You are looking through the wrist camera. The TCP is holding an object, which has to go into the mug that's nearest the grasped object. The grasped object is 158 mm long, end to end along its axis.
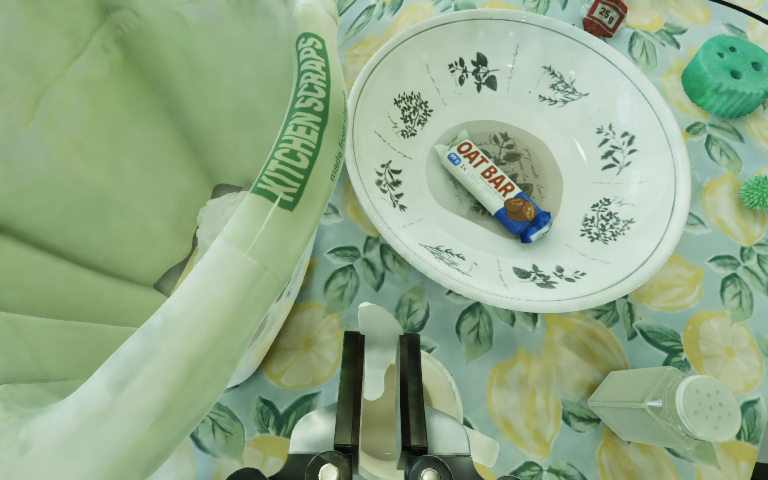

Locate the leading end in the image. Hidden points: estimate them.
[371, 398]
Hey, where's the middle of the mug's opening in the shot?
[399, 411]
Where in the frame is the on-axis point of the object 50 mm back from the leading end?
[373, 382]
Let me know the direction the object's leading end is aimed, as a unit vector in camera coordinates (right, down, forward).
[-0.05, 0.51, 0.86]
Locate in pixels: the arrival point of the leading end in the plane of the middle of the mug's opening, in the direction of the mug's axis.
[370, 398]
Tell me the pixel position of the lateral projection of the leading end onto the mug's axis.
[400, 411]
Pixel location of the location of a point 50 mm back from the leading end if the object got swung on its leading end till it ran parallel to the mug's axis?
[373, 397]
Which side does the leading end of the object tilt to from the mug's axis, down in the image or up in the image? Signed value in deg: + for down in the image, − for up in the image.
+7.8
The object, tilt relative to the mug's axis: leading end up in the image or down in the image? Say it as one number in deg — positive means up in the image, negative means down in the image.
-7.8
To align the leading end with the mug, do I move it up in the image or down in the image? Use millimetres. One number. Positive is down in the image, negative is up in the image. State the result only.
+7.3
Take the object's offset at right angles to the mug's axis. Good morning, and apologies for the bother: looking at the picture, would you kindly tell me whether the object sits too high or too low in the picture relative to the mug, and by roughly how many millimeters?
Too high, by 7.3 mm
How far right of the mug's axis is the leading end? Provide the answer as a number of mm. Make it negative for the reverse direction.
-17.9
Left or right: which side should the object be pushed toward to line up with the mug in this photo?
right
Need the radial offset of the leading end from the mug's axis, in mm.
19.4 mm
